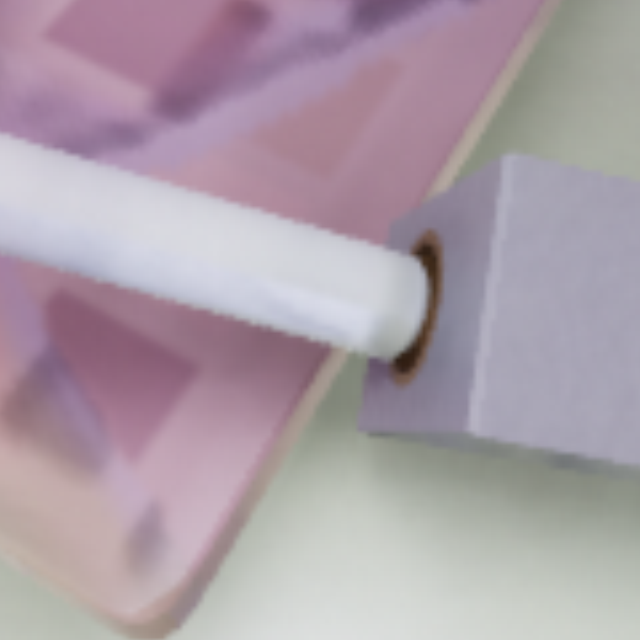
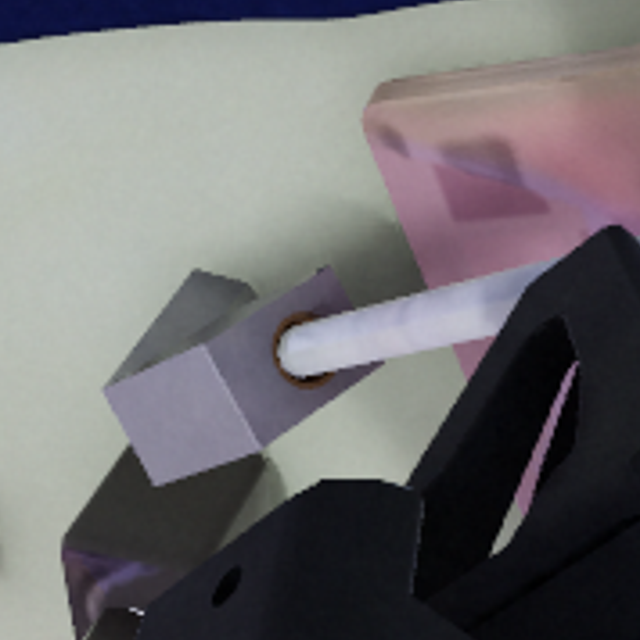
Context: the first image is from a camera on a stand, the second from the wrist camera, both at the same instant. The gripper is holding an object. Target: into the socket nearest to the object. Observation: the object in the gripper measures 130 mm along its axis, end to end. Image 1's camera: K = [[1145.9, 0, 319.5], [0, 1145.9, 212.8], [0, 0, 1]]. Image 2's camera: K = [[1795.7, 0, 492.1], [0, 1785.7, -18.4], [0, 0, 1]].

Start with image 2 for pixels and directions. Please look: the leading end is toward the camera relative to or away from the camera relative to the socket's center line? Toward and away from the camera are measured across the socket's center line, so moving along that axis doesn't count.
Toward
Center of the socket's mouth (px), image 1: (414, 308)
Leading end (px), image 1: (415, 312)
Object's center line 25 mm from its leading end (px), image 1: (58, 209)
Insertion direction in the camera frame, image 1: [0.96, 0.21, 0.19]
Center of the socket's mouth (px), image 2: (306, 350)
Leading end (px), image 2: (297, 351)
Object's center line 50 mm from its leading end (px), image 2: (499, 302)
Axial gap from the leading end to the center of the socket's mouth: 0 mm
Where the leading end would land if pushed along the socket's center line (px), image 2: (296, 352)
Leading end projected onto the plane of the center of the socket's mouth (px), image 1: (420, 313)
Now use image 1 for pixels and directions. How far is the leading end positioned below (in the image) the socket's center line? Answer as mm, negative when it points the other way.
0
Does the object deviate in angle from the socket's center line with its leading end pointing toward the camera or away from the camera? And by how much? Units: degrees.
Away, 1°
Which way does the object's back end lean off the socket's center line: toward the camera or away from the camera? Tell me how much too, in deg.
Toward, 1°
